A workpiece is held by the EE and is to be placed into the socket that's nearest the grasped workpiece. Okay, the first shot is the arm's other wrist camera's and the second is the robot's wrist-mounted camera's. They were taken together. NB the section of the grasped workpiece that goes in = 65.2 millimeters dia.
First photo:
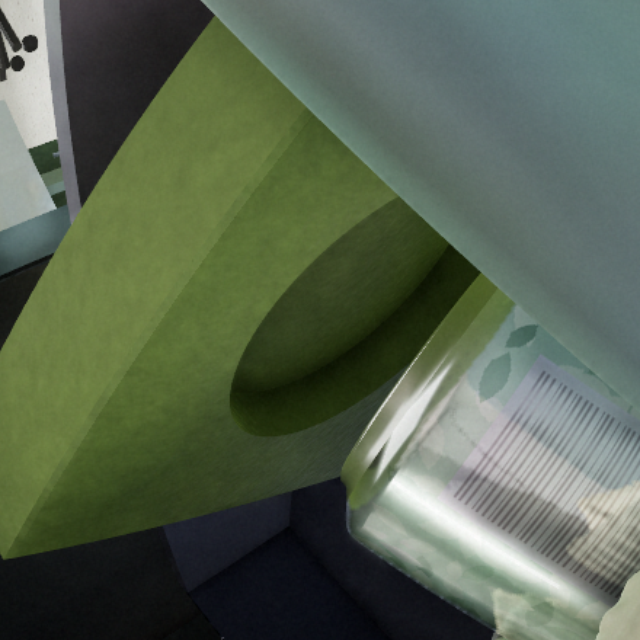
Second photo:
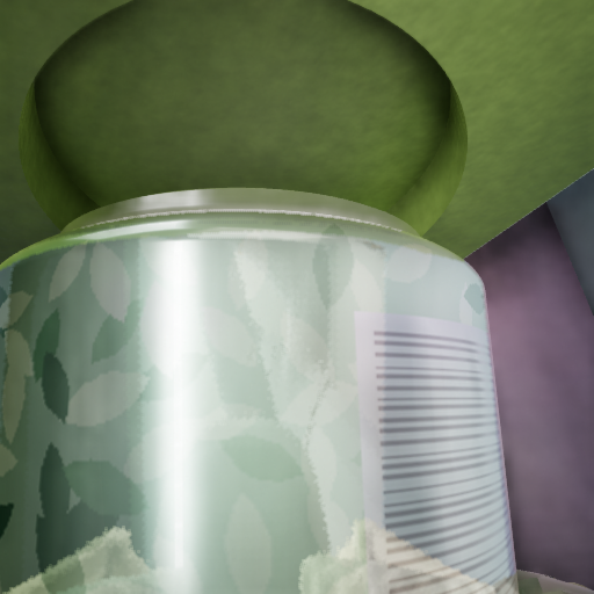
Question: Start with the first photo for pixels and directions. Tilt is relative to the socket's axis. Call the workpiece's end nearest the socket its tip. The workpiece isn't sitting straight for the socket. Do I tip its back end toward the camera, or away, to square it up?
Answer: Toward

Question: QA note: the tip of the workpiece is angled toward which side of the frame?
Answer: Left

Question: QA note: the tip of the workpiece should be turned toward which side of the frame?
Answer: Right

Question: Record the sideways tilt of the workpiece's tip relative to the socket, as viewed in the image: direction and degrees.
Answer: Left, 10°

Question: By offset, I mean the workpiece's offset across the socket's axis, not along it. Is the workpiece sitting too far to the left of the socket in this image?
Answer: Yes

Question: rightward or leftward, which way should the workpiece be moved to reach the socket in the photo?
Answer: rightward

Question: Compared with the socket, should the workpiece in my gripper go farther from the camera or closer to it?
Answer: It should go closer to the camera.

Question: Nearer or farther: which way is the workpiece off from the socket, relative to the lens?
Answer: Farther

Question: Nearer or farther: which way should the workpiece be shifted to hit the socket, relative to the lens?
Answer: Nearer
